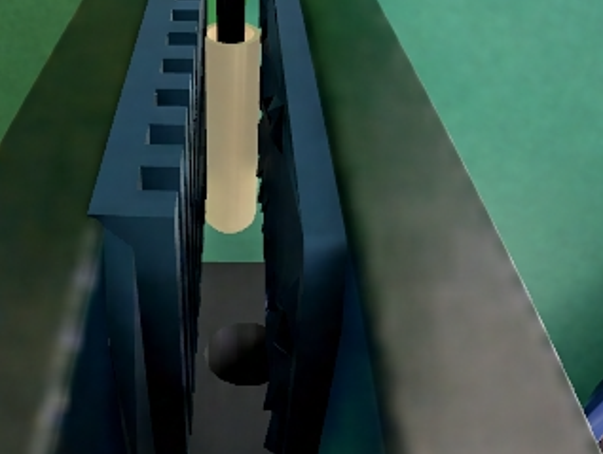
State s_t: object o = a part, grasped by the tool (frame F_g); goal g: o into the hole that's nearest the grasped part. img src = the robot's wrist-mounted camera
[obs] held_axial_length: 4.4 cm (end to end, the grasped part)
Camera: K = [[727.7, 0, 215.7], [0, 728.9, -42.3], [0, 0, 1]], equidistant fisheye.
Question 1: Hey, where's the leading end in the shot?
(229, 222)
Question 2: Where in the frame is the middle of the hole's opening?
(247, 353)
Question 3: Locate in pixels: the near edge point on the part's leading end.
(228, 238)
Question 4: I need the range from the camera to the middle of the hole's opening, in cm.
10.2 cm
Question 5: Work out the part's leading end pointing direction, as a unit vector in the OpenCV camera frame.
[0.00, 0.95, 0.31]
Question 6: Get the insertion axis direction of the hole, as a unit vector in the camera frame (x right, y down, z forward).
[0.00, 0.95, 0.31]
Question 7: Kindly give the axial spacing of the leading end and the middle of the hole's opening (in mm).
26 mm
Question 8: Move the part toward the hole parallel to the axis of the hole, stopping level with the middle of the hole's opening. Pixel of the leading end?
(227, 370)
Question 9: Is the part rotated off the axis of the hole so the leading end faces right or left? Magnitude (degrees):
0°
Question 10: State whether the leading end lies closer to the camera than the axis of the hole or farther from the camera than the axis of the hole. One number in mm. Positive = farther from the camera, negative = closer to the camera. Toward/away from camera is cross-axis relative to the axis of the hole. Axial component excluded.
-3
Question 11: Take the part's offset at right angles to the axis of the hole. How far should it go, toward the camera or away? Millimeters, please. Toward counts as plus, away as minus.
-3 mm
